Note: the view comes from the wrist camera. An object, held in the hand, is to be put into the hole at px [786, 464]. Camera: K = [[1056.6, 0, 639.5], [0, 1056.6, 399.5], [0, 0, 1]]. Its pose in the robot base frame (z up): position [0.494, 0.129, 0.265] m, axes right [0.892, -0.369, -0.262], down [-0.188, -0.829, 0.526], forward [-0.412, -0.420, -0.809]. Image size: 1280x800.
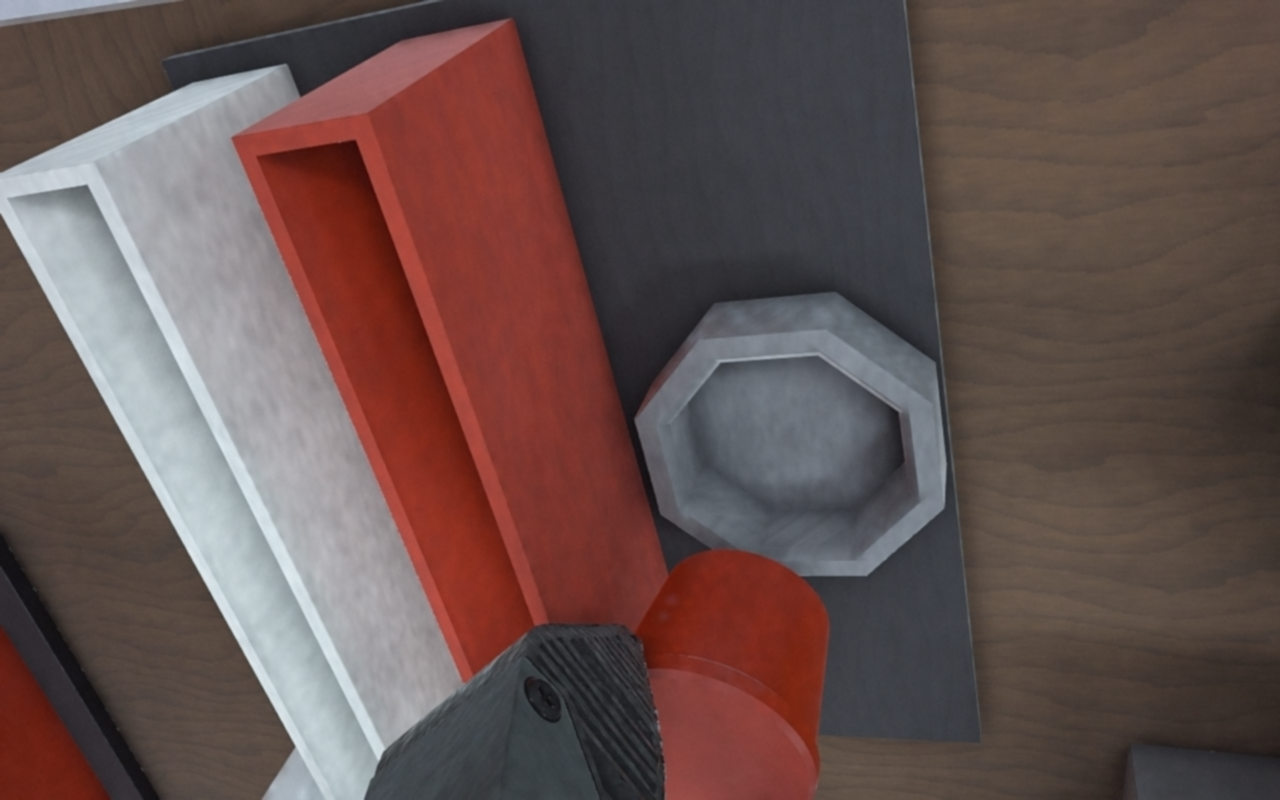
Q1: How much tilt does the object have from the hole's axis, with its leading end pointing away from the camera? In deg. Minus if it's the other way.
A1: -3
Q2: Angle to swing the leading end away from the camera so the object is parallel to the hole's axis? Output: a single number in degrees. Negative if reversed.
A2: 3
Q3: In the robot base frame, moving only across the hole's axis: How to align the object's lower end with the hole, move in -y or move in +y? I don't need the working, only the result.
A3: +y
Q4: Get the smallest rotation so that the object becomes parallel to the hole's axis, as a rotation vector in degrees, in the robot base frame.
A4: [-1, 4, 0]
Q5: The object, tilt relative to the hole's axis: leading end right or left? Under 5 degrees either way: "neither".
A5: neither
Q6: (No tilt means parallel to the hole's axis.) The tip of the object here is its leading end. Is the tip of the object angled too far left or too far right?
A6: Too far right
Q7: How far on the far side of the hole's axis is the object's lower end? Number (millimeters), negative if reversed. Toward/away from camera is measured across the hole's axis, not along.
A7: 27.9
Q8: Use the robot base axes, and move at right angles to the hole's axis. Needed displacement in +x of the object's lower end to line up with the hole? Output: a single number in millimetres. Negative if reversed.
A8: 14.3
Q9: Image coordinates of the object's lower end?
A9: (745, 612)
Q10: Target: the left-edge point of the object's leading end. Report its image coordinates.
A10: (664, 585)
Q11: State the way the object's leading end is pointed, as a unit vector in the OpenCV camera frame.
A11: [0.32, -0.56, 0.77]
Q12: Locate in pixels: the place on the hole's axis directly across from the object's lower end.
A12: (776, 501)
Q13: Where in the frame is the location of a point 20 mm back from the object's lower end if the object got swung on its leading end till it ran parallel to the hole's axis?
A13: (724, 691)
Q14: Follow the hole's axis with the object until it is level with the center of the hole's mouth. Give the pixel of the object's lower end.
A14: (755, 573)
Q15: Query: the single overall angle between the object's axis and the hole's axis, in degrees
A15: 4
